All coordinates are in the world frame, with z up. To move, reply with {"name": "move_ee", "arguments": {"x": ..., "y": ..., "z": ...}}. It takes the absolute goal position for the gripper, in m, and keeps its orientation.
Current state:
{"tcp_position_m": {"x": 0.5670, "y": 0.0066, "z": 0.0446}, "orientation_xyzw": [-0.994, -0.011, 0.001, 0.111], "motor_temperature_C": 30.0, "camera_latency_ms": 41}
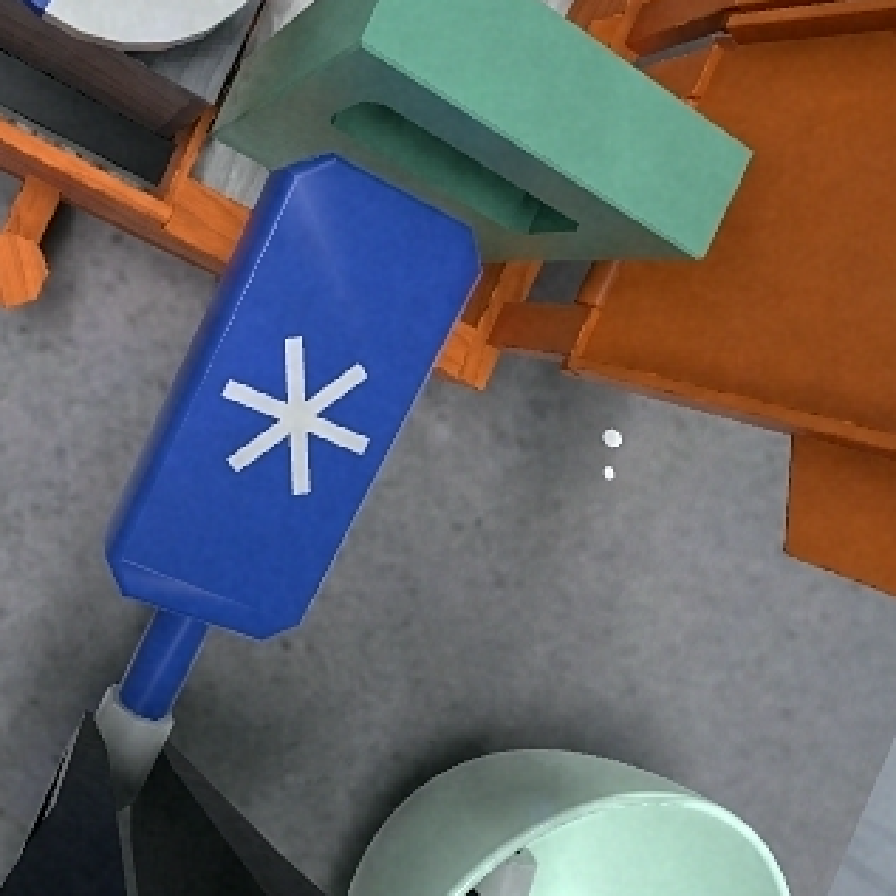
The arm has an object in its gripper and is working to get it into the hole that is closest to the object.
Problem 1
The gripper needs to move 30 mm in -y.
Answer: {"name": "move_ee", "arguments": {"x": 0.5670, "y": -0.0234, "z": 0.0446}}
